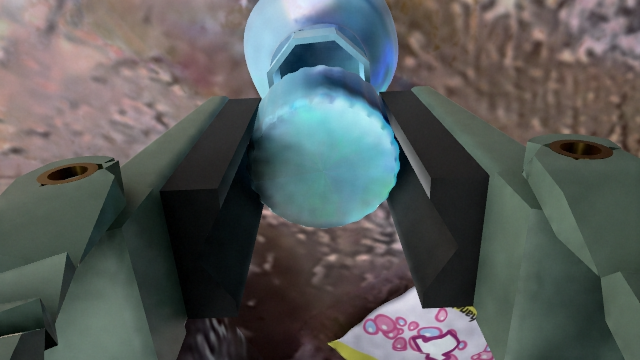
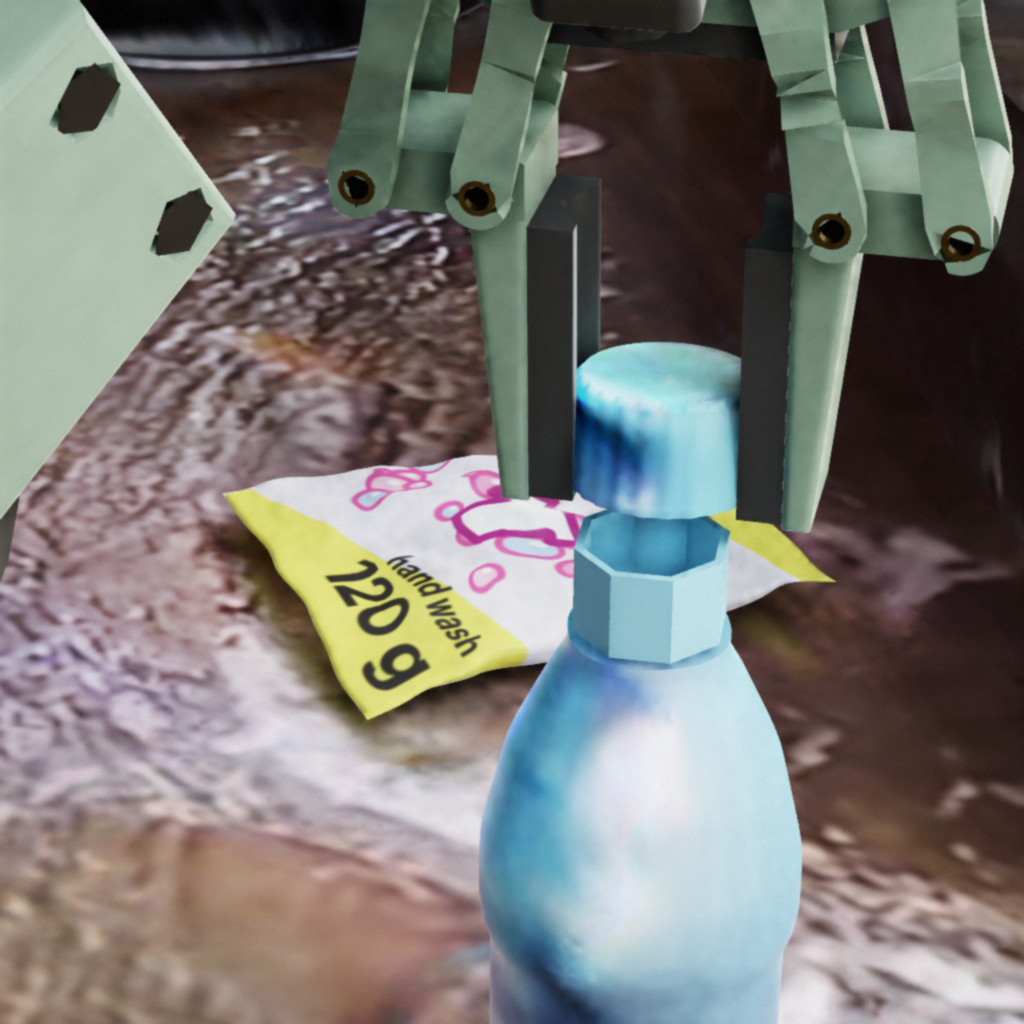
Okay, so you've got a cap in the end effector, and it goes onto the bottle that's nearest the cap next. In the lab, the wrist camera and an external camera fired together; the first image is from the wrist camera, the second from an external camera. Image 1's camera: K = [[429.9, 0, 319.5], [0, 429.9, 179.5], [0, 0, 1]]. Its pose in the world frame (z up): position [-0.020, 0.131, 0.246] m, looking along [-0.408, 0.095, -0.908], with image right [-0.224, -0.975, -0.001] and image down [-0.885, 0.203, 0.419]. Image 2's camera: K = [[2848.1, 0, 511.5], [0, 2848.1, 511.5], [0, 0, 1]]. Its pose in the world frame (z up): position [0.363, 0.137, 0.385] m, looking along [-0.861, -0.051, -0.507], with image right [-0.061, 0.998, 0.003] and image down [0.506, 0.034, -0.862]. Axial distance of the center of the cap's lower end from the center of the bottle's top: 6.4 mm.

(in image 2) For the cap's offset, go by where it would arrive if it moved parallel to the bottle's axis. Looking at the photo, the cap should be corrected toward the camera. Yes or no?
Yes

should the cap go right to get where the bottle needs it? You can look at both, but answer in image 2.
no

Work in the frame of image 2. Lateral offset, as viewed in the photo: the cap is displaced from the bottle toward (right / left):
Right

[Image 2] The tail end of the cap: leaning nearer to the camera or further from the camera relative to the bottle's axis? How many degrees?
further, 7°

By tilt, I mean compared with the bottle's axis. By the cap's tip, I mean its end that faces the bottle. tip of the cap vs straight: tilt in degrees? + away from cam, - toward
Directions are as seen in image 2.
-7°

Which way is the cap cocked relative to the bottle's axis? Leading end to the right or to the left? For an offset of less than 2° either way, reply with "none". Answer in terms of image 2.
none

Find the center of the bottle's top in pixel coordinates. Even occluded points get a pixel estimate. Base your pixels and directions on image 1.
(320, 88)

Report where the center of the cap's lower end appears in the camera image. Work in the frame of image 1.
(321, 129)

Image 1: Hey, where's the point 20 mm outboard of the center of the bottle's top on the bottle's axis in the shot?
(320, 111)

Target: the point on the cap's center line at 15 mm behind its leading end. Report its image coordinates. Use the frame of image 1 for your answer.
(323, 160)

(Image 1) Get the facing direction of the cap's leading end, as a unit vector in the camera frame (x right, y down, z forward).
[-0.02, -0.52, 0.85]

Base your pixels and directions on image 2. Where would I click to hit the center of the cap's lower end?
(662, 482)

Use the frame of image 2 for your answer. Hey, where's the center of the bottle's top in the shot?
(652, 539)

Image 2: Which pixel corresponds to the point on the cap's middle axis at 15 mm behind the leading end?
(666, 398)

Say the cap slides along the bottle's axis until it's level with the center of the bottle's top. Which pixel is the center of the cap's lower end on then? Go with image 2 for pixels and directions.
(661, 515)

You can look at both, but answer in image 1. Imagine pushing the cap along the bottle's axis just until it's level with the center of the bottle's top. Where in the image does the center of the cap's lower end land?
(321, 121)
